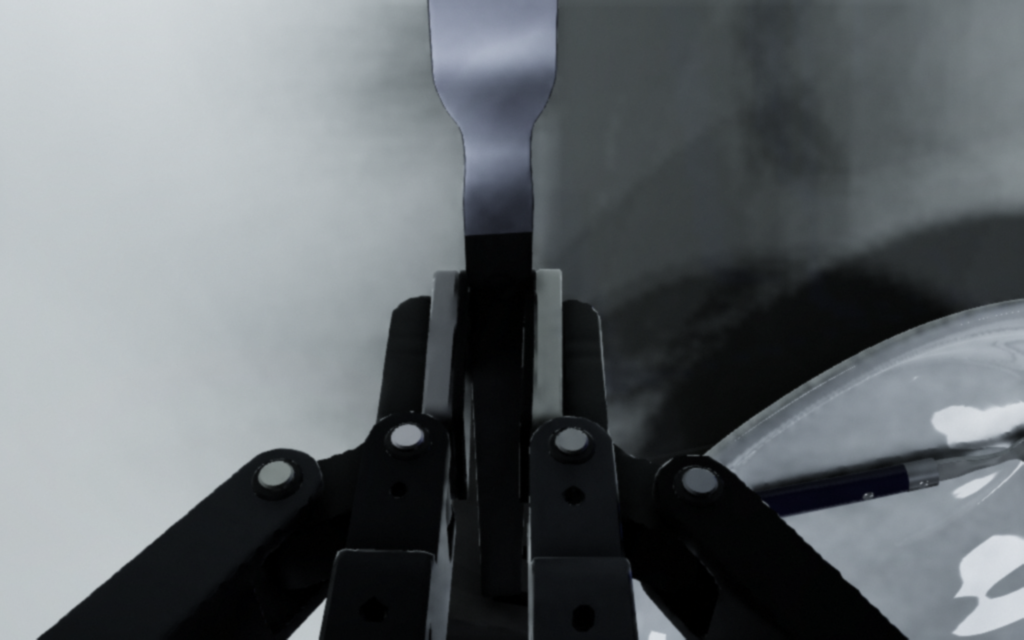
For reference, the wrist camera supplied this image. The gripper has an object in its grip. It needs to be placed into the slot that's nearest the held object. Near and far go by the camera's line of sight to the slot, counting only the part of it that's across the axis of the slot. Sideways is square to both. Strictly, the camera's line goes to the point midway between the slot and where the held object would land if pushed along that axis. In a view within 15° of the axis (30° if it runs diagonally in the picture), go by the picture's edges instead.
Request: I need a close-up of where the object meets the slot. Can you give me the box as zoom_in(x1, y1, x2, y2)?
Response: zoom_in(460, 490, 590, 620)
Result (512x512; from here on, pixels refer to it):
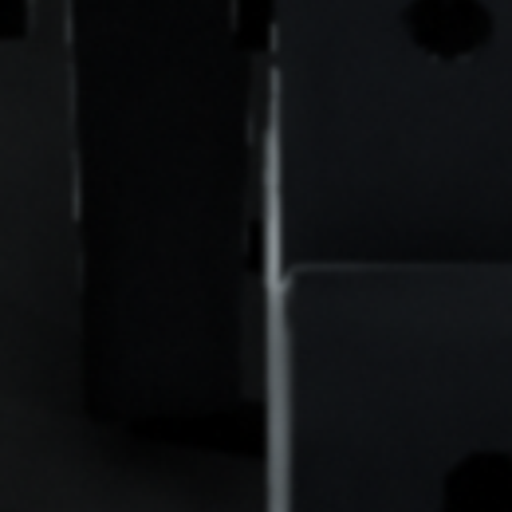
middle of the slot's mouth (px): [210, 422]
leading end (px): [162, 409]
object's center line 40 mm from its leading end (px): [159, 25]
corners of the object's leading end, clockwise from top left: [85, 397], [235, 384], [239, 421], [88, 434]
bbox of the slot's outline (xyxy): [128, 379, 291, 465]
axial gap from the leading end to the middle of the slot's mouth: 2 mm
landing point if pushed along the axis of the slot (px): [156, 422]
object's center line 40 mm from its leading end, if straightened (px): [340, 35]
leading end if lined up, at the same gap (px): [217, 408]

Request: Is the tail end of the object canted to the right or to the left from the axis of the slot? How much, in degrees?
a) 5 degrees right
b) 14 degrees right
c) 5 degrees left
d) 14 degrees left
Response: d

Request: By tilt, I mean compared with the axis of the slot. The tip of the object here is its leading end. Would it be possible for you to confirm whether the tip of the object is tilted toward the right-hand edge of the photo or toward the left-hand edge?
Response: It is tilted toward the right-hand edge.

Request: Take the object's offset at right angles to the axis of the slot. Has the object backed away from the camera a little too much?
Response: No

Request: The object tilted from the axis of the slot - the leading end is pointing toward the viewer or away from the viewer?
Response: away

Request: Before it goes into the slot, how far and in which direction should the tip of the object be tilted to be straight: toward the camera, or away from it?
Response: 6° toward the camera

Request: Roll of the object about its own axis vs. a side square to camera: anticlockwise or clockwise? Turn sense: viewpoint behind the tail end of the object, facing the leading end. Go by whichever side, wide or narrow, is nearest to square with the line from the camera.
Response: anticlockwise

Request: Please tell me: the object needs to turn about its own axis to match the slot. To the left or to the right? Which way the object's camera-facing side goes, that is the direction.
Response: left
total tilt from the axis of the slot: 15 degrees
